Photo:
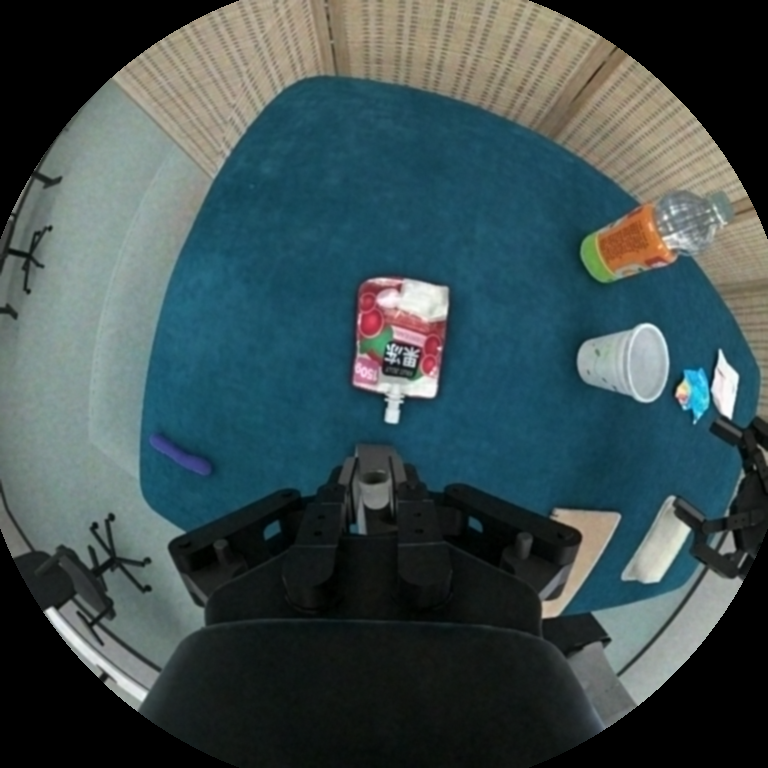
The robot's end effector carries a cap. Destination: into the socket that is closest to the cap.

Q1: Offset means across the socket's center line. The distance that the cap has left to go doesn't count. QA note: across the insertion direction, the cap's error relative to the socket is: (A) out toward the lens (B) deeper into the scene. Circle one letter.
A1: B

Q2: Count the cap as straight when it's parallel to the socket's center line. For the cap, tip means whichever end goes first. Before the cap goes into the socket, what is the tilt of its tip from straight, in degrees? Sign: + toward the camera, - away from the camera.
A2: -6°

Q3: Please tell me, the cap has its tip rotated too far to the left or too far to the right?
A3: Too far to the right.

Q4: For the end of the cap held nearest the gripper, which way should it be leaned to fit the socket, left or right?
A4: right

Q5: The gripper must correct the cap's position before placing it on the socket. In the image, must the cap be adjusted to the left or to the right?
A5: To the right

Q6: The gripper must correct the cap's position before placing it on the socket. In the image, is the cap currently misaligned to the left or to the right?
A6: To the left
